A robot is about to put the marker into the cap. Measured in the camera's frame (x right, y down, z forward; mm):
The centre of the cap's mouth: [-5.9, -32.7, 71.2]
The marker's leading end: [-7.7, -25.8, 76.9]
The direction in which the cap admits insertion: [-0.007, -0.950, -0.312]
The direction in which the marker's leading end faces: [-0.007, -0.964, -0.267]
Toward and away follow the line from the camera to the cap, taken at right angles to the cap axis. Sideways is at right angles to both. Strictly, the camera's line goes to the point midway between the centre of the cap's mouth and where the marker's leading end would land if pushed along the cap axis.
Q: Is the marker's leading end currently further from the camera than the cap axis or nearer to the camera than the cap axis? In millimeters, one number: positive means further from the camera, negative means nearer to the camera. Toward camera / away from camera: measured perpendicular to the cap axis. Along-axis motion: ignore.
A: +3.4
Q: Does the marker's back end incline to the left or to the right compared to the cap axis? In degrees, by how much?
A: 0°
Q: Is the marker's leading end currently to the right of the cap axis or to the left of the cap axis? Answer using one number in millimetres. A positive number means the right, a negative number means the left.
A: -1.7
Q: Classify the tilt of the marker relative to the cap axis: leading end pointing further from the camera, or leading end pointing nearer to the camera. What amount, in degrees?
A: further, 3°
